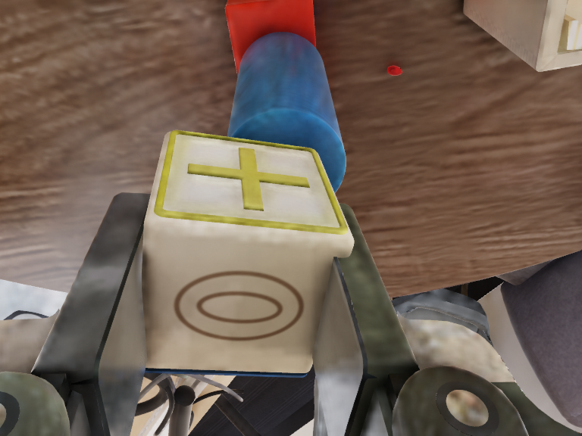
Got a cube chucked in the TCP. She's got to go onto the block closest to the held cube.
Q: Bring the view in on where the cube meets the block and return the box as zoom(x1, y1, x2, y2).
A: zoom(50, 60, 410, 420)
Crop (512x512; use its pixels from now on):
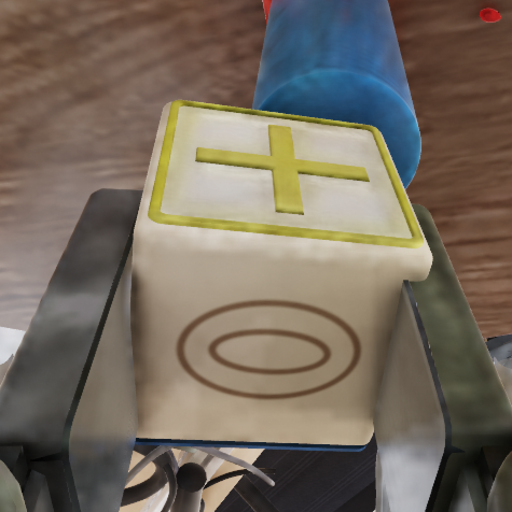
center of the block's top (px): (334, 156)
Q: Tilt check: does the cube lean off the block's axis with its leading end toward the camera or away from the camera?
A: away
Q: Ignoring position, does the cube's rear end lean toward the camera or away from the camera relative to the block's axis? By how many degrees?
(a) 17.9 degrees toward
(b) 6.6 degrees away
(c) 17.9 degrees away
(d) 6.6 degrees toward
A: d
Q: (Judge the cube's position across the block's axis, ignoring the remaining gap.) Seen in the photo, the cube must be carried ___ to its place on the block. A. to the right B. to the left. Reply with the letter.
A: A
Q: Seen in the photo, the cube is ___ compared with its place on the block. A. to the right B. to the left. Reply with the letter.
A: B
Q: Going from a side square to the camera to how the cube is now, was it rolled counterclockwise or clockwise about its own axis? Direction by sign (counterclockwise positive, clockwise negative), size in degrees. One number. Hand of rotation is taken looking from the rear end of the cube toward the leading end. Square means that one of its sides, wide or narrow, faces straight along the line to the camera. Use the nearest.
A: -8.2
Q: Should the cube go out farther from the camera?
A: Yes
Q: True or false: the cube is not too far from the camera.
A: True
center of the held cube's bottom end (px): (261, 206)
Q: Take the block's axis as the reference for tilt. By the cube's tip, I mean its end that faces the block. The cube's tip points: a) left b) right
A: a
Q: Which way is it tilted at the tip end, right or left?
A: left
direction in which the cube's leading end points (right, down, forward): [-0.11, -0.53, 0.84]
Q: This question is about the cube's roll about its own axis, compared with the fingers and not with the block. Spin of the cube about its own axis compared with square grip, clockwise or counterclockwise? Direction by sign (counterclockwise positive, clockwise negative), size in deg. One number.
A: -5.4
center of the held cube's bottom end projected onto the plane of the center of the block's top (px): (268, 150)
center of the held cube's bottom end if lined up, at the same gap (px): (336, 212)
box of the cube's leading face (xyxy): [152, 89, 384, 298]
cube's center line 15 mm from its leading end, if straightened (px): (253, 276)
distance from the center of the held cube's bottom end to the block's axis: 10.9 mm
